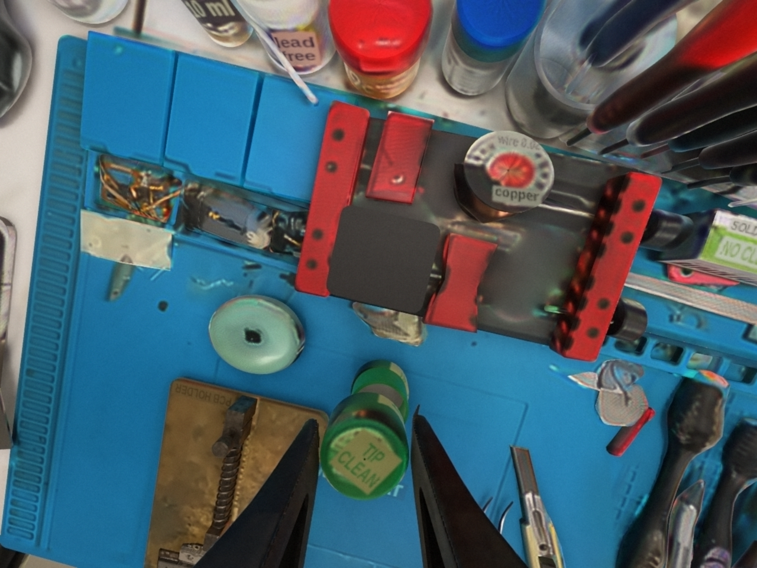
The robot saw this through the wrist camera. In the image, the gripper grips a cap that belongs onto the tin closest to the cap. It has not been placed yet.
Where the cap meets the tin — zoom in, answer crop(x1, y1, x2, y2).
crop(310, 350, 440, 480)
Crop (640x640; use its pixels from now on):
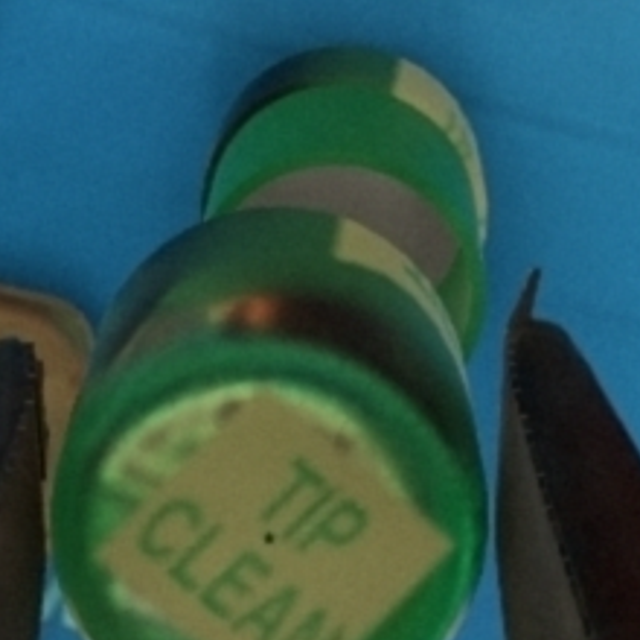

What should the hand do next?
Tilt the cap's tail end 3° to the left and 6° further from the camera, pivoting on its leading end. Shift the cap 4 mm to the right and 1 mm nearer to the camera. Then slide it straight on.

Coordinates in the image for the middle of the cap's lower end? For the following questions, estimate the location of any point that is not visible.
(276, 396)

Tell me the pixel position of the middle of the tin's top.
(337, 293)

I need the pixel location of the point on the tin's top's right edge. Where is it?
(487, 310)

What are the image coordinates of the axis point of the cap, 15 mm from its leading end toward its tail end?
(269, 518)

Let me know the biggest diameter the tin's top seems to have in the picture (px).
299 px

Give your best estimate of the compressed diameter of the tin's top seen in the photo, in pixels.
281 px

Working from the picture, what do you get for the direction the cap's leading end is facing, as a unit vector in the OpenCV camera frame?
[-0.02, -0.01, 1.00]

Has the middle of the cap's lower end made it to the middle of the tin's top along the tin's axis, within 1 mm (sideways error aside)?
no

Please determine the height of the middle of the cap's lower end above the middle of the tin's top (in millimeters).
13 mm

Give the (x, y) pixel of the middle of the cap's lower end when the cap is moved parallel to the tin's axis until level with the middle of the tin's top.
(288, 298)
